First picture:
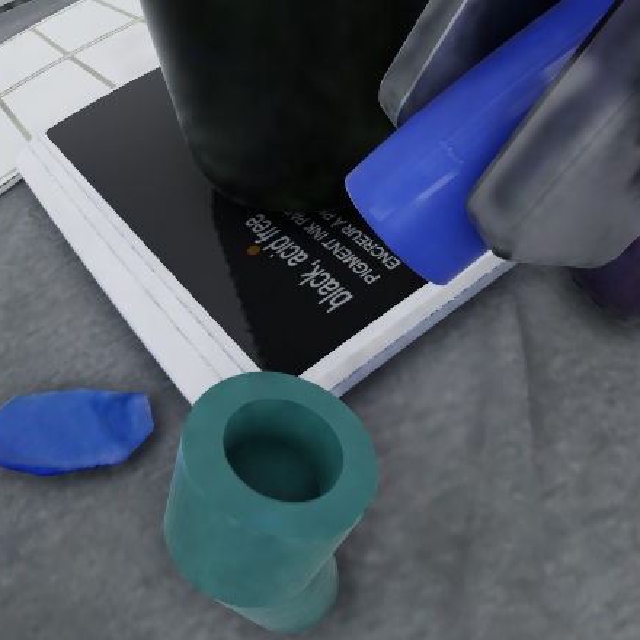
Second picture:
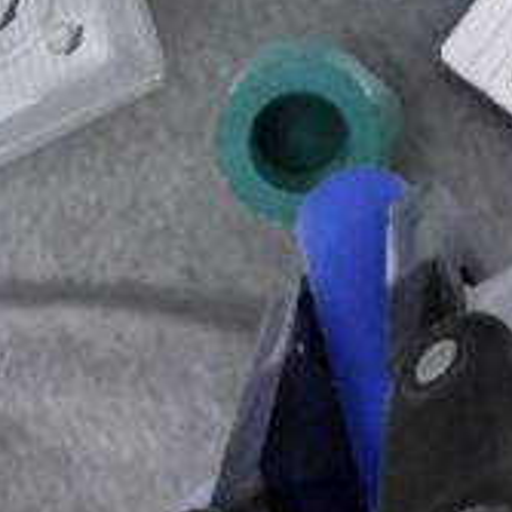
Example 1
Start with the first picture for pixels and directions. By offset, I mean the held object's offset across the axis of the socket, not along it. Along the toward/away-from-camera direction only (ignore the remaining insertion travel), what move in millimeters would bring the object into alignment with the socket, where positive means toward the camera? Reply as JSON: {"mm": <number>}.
{"mm": 8.2}

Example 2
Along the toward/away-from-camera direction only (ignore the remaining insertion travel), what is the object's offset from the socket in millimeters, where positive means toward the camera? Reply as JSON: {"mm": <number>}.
{"mm": -8.2}

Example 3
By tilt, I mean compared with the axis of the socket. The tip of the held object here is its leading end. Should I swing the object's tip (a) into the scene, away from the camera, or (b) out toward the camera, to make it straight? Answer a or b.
a

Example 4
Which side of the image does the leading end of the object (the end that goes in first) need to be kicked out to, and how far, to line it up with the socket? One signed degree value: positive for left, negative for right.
-21°
